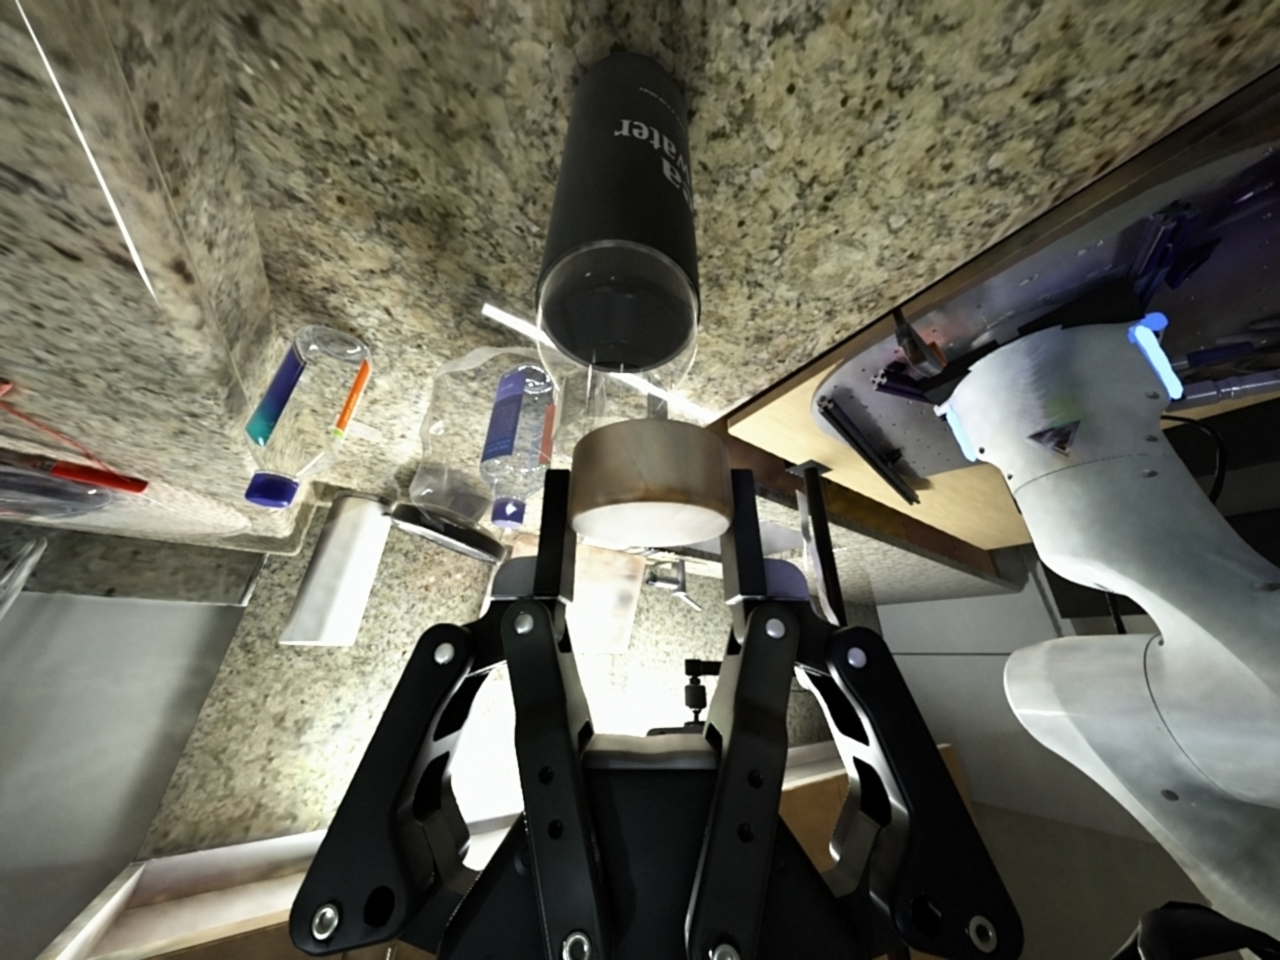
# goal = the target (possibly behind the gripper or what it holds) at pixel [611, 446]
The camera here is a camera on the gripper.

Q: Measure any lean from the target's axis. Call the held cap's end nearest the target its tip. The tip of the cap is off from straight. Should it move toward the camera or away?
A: away

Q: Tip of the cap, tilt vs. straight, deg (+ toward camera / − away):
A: 2°

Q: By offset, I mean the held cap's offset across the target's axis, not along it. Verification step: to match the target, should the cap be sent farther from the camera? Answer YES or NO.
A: YES

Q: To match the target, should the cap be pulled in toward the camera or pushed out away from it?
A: Pushed out

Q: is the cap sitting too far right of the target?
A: yes

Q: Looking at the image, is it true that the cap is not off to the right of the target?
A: No

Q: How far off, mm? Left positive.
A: -13 mm
